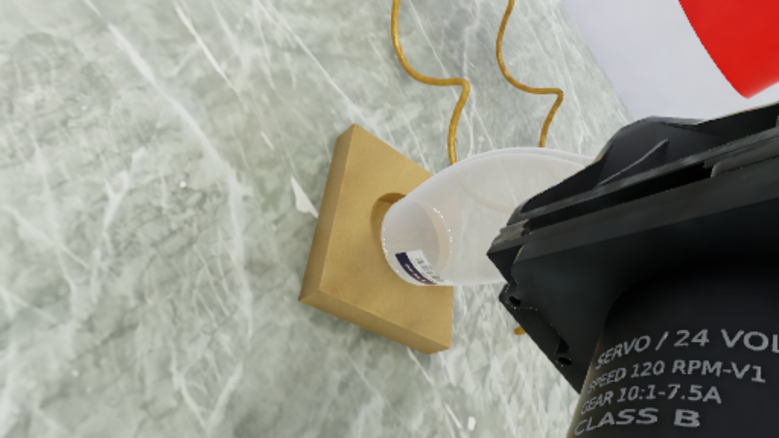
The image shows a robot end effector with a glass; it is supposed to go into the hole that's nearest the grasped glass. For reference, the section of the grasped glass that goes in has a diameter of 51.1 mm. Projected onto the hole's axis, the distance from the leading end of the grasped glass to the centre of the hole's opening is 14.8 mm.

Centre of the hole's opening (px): (406, 234)
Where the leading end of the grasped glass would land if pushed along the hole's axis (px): (399, 250)
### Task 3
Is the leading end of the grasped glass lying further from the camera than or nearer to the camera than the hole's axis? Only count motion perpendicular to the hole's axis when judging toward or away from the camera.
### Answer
Nearer
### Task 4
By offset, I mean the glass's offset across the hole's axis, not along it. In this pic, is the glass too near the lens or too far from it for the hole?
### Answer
Too near
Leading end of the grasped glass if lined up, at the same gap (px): (423, 225)
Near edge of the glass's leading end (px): (384, 257)
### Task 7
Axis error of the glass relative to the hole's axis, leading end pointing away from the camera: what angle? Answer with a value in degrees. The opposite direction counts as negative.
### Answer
10
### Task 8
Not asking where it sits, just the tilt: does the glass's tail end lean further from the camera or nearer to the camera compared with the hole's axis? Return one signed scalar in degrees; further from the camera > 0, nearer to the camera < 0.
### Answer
-10
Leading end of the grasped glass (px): (417, 241)
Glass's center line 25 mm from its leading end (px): (447, 231)
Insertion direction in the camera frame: [-0.64, 0.37, 0.68]
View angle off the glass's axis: 39°
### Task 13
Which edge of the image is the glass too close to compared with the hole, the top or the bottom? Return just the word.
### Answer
bottom
